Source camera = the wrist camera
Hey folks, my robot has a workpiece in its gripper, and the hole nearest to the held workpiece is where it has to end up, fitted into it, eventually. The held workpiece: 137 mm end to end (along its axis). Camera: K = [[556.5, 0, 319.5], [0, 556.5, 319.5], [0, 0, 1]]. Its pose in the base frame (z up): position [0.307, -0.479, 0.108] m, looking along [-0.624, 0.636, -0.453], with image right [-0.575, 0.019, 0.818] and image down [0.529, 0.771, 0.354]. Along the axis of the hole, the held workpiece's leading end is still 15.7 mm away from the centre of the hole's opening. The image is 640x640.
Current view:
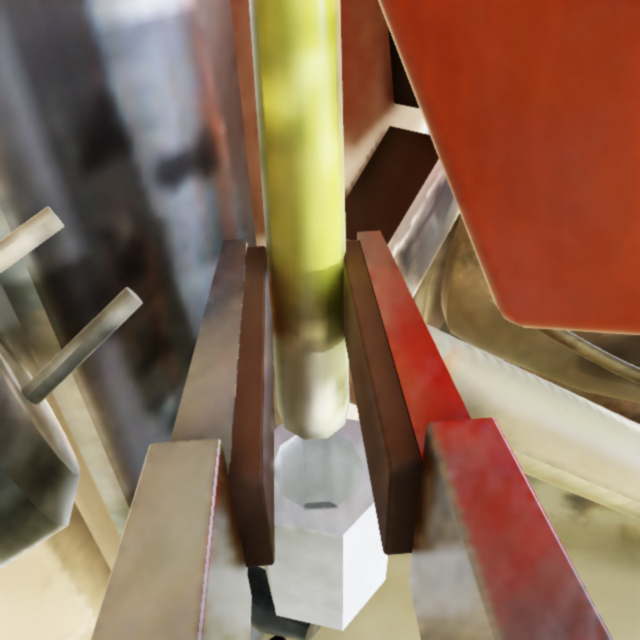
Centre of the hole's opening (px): [317, 466]
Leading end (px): [313, 407]
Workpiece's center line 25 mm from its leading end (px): [309, 314]
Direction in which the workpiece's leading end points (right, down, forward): [0.02, 0.74, 0.68]
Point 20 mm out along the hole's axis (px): [315, 404]
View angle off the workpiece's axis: 39 degrees
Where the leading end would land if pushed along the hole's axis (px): [315, 455]
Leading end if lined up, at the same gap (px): [315, 419]
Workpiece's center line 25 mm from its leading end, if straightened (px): [309, 310]

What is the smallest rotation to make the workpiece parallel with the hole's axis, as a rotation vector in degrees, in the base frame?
[2, 0, -2]

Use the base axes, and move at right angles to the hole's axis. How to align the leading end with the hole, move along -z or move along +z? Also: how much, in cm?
0.2 cm +z

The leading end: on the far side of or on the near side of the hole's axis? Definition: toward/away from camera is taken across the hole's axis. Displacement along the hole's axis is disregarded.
Far side

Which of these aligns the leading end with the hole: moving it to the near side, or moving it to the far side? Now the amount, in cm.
0.3 cm to the near side

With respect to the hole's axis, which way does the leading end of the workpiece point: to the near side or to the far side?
Far side
